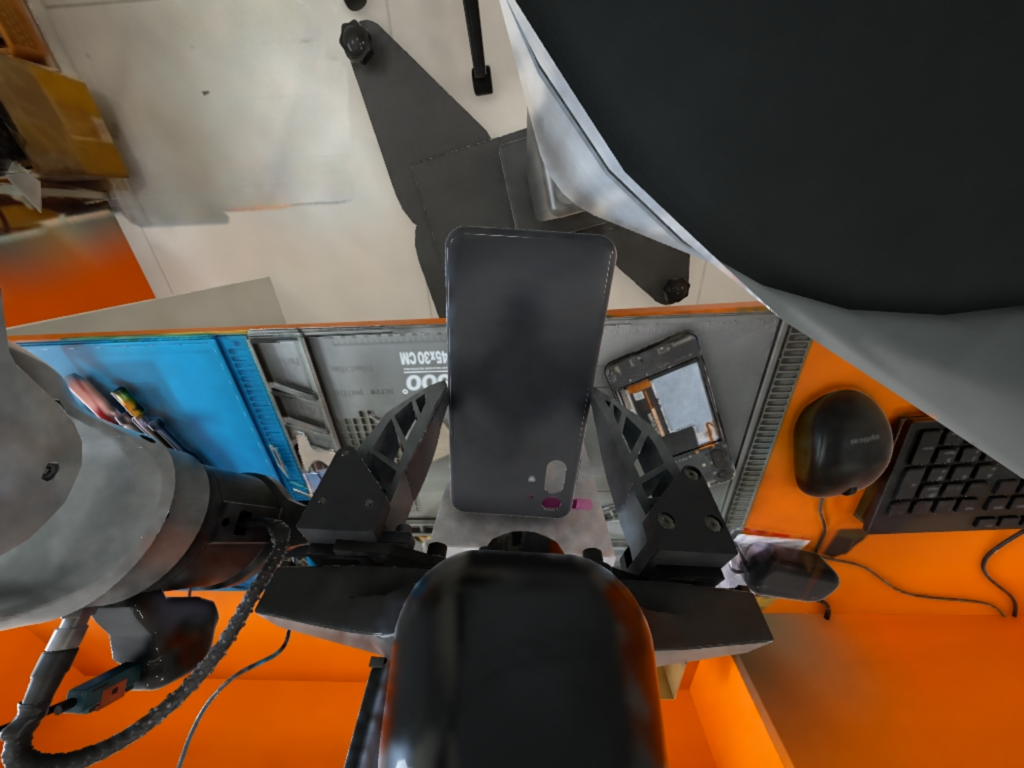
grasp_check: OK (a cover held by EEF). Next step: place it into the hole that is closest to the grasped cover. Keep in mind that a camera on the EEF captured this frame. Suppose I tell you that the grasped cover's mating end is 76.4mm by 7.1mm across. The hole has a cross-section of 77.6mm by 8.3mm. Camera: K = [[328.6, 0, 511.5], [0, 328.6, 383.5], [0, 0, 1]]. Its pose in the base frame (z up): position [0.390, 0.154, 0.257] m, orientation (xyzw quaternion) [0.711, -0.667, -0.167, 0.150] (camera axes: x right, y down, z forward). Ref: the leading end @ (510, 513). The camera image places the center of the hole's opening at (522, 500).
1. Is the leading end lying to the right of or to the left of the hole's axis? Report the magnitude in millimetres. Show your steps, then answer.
Leading end at (510, 513), hole at (522, 500)
Gap along the axis ≈ 2.4 mm
Pushed straight in, it lands at (510, 516)
Its miss has a component of 10.6 px to the left
Scale that way ≈ 1.51 px/mm
Offset = 10.6 / 1.51 = 7.0 mm
Final answer: left, 7.0 mm
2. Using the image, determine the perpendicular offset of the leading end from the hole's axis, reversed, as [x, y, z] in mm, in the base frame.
[0.0, -7.6, -14.2]
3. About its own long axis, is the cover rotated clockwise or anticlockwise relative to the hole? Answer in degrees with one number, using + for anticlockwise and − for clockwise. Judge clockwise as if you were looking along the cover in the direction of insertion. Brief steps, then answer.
Across its leading end, its midline runs from (458, 509) to (562, 516)
Matched to the hole, that would run from (458, 509) to (562, 516)
So it's rolled about 0°
Final answer: 0
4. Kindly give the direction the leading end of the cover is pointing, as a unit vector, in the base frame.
[-1.00, 0.00, 0.03]
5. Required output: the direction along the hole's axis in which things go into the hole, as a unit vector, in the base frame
[-1.00, 0.00, 0.00]
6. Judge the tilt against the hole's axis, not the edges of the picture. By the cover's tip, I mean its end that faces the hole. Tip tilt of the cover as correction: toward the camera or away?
As correction, the tip should be tilted 2° away from the camera.
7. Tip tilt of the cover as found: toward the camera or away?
As found, the tip is tilted 2° toward the camera.
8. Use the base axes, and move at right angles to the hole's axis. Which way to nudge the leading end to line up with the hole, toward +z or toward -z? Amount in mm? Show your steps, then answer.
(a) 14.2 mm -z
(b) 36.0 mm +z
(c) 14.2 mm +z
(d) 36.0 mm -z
Move to the right ≈ 7.0 mm, along [0.00, -1.00, 0.04]
Move away from the viewer ≈ 14.5 mm, along [0.00, -0.04, -1.00]
z: 7.0 × 0.04 + 14.5 × -1.0 = -14.2 mm
Final answer: a
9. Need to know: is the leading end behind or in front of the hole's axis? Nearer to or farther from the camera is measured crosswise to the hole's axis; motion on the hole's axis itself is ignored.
in front
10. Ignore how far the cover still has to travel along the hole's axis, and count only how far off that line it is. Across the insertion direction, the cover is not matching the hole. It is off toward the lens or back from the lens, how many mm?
Toward the lens, 14.5 mm.
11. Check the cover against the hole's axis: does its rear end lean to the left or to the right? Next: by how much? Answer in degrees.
0°
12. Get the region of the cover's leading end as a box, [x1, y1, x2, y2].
[457, 506, 562, 520]
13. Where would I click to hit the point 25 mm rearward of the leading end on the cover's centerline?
(512, 482)
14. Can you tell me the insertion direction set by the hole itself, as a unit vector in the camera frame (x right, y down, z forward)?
[-0.06, 0.90, 0.44]
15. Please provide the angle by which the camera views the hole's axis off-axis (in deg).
45°
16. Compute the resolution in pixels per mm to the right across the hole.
1.5
